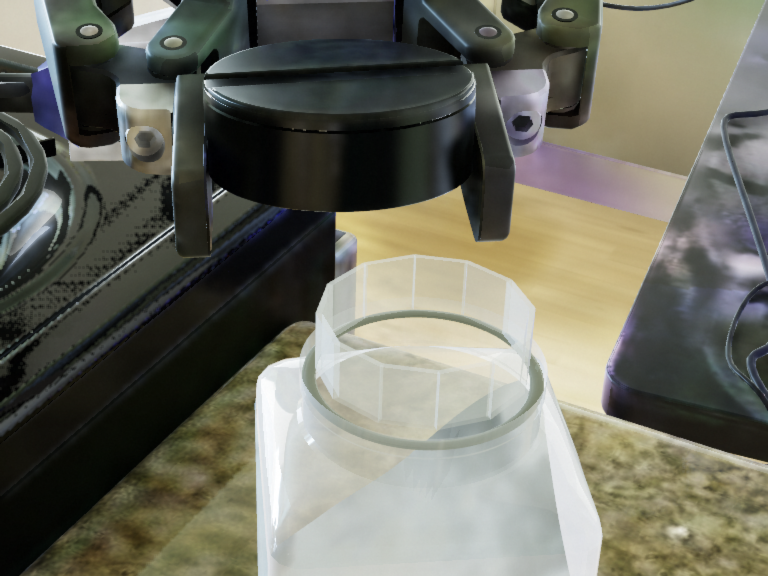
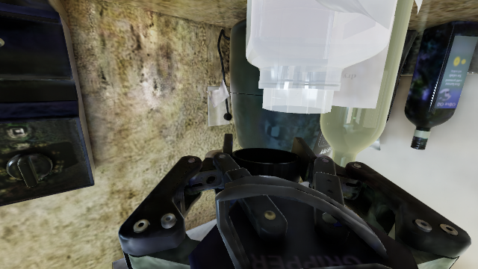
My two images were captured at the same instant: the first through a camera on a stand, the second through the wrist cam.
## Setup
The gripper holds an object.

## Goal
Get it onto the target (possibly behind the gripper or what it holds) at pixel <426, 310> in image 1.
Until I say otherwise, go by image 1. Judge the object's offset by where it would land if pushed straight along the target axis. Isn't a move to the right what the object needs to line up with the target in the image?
Yes
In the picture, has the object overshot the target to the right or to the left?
It has overshot to the left.
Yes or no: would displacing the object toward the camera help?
No
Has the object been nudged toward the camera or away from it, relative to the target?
Toward it
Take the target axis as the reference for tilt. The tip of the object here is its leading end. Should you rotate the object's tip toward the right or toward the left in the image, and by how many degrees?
Toward the left, 2°
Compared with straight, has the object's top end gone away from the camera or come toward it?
Away
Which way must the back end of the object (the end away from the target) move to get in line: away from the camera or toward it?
Toward it
